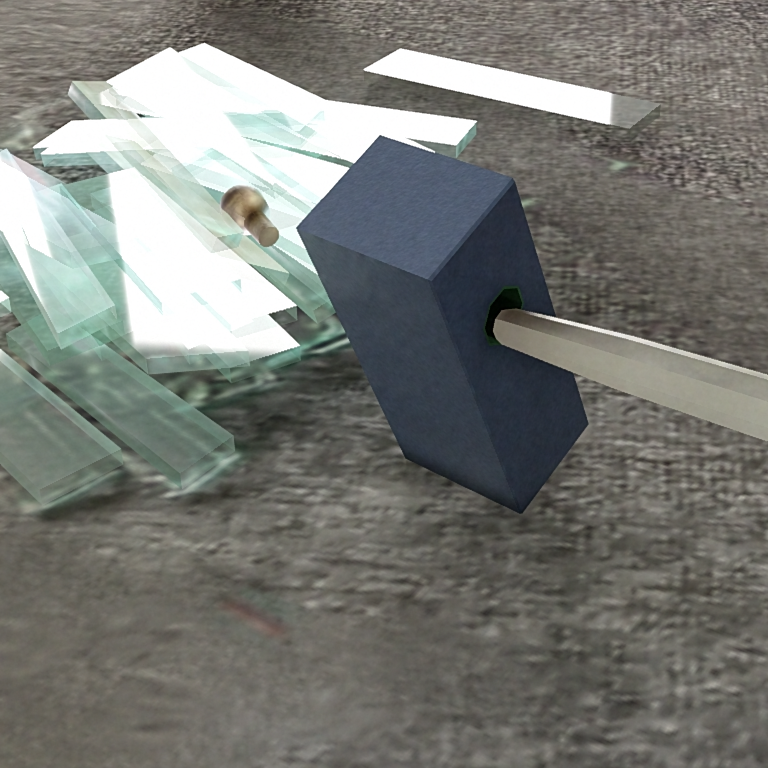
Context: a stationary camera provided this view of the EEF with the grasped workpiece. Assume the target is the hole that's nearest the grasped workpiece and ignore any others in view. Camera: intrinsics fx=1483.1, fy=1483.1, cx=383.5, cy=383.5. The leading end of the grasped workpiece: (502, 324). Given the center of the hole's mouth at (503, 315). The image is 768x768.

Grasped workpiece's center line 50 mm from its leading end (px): (738, 397)
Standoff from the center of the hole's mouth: 1 mm
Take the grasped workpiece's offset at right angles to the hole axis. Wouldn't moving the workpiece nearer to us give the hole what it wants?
No
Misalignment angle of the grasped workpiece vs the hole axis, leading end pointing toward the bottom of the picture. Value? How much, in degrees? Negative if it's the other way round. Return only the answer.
4
